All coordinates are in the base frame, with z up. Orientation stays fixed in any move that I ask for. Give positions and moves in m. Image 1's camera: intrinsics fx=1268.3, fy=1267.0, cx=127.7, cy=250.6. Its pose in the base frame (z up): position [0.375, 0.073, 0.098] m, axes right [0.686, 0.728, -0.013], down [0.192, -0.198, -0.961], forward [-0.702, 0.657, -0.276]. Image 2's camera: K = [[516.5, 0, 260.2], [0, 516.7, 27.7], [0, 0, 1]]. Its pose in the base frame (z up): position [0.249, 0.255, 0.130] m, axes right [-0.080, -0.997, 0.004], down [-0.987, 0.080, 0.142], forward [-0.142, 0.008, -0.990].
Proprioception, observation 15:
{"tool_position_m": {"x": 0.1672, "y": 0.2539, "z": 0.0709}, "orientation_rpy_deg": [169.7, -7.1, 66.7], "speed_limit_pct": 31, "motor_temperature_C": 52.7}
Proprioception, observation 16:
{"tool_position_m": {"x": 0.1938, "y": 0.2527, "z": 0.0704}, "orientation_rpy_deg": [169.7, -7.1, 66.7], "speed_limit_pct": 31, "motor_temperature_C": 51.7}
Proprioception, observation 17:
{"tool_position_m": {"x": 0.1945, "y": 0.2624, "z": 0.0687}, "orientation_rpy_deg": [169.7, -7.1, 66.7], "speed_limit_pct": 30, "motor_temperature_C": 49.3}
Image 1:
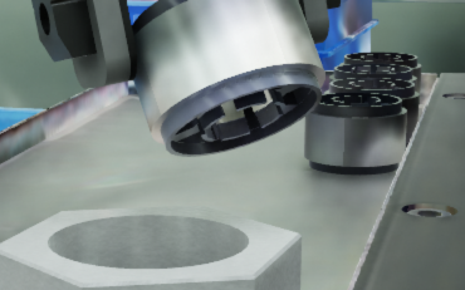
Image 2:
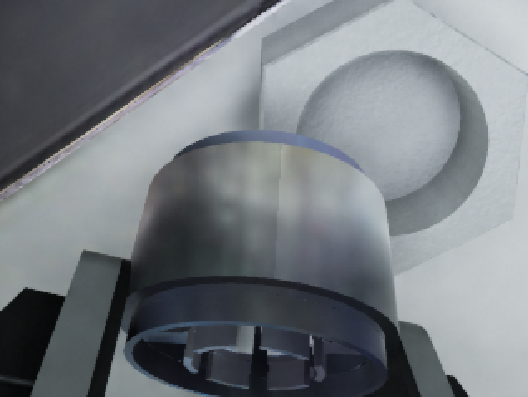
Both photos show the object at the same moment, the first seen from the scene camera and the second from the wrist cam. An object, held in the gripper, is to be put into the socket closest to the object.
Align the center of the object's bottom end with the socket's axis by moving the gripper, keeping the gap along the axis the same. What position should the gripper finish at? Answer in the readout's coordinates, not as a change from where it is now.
{"x": 0.1927, "y": 0.2379, "z": 0.0687}
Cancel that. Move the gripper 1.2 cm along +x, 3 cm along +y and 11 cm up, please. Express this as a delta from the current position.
{"x": 0.0120, "y": 0.0300, "z": 0.1100}
